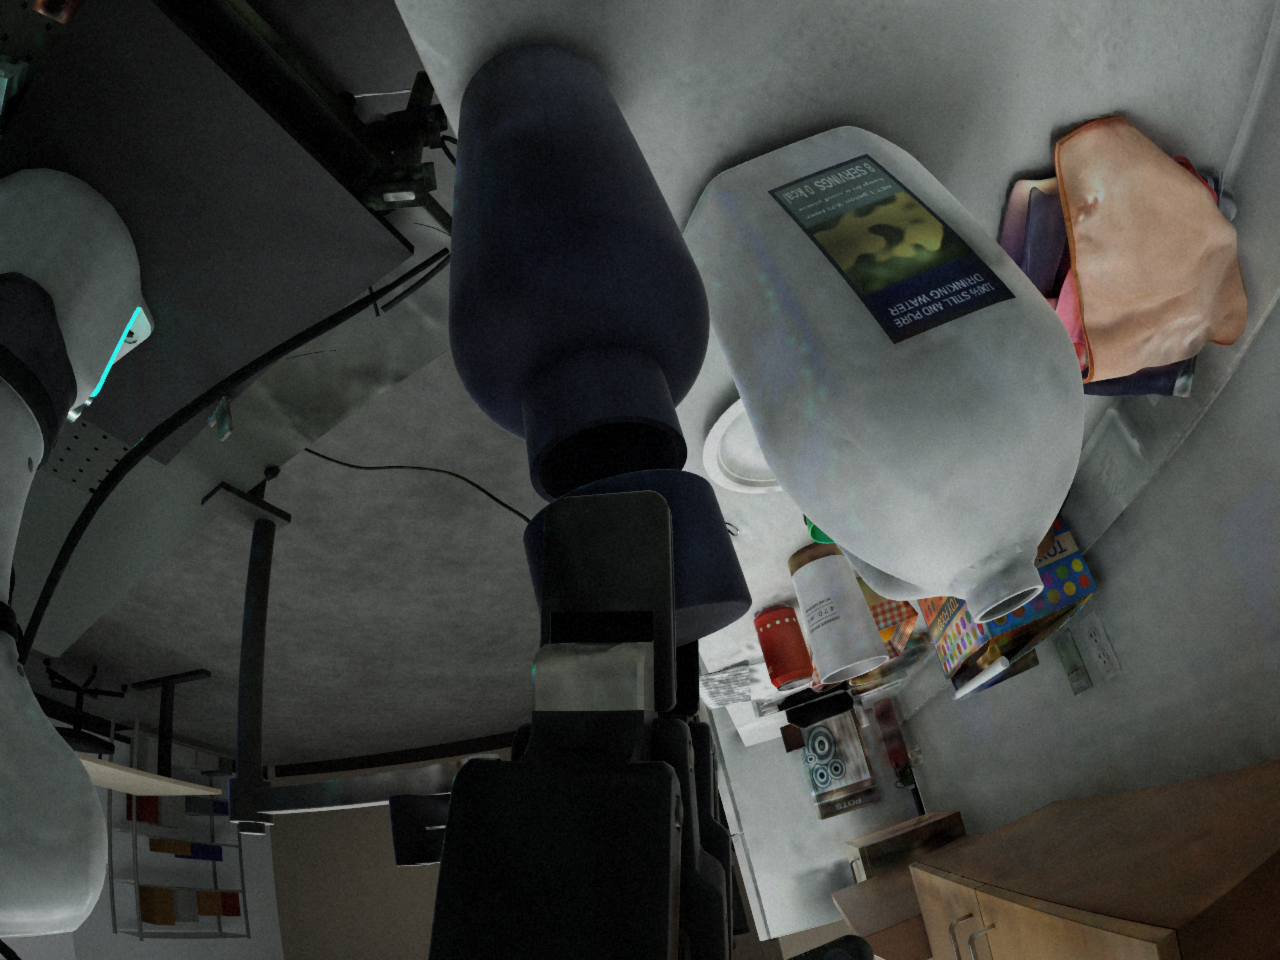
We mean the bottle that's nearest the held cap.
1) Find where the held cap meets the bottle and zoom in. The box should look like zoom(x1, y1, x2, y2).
zoom(460, 310, 810, 660)
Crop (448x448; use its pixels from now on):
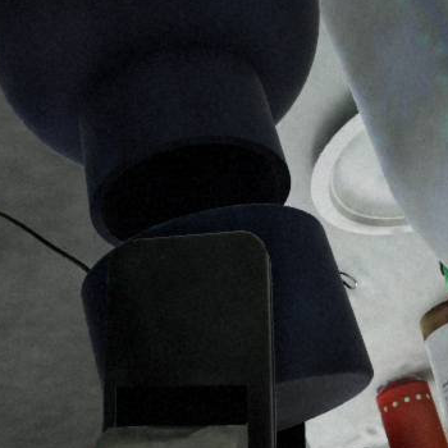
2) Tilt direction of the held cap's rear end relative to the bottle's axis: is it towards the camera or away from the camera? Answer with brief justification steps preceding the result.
If it were straight, the held cap would be seen about 60° from end-on
It's seen about 68° from end-on
Its rear end leans 68 - 60 = 8° away from the camera, so its leading end points towards the camera
So: away
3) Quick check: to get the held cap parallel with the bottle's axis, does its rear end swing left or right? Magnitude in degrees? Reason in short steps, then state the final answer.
Leading end at [203, 265]
10 mm back along its center line: [218, 319]
If it were straight, that would be at [214, 317]
The difference has a component of 3.5 px right
At about 6.14 px/mm, that's 3.5 / 6.14 = 0.6 mm
Its rear end leans asin(0.6 / 10) = 3° that way, so its leading end points left
So: 3° left
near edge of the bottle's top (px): [178, 138]
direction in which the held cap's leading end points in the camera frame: [-0.27, -0.87, 0.42]
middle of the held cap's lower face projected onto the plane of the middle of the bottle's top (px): [189, 201]
